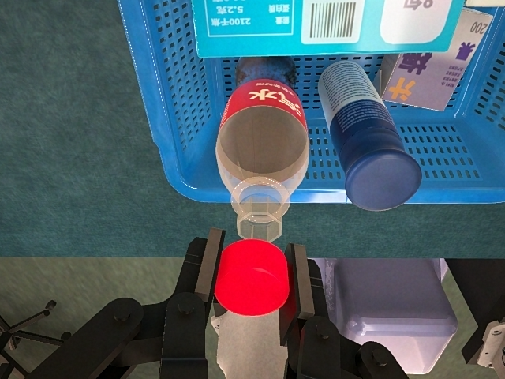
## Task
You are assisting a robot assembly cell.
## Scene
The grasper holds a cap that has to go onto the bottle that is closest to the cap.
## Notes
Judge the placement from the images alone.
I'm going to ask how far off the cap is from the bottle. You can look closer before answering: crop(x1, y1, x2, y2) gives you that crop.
crop(170, 120, 340, 290)
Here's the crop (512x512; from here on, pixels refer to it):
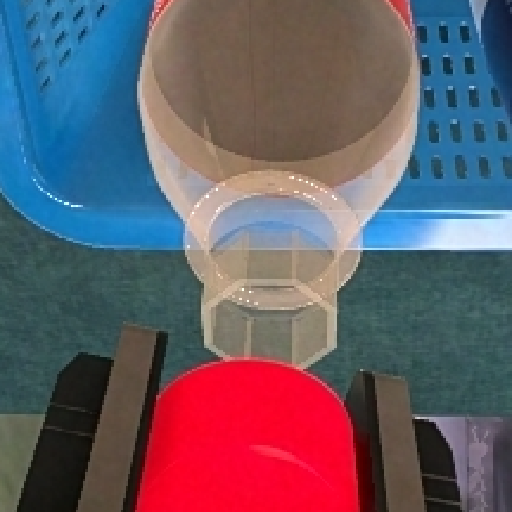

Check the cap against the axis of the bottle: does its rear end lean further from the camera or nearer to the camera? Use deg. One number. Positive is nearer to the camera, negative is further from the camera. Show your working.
If it were straight, the cap would be seen about 51° from end-on
It's seen about 45° from end-on
Its rear end leans 51 - 45 = 6° nearer to the camera, so its leading end points further from the camera
Final answer: +6

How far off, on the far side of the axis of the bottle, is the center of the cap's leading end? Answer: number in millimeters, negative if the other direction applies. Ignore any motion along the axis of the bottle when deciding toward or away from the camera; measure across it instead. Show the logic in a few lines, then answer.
Leading end at [248, 431], bottle at [269, 328]
Gap along the axis ≈ 27.3 mm
Pushed straight on, it lands at [256, 298]
Its miss has a component of 29.4 px nearer to the camera
Scale that way ≈ 4.33 px/mm
Offset = 29.4 / 4.33 = 6.8 mm
Final answer: -6.8
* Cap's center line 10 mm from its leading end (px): [247, 486]
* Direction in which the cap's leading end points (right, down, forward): [0.02, -0.54, 0.84]
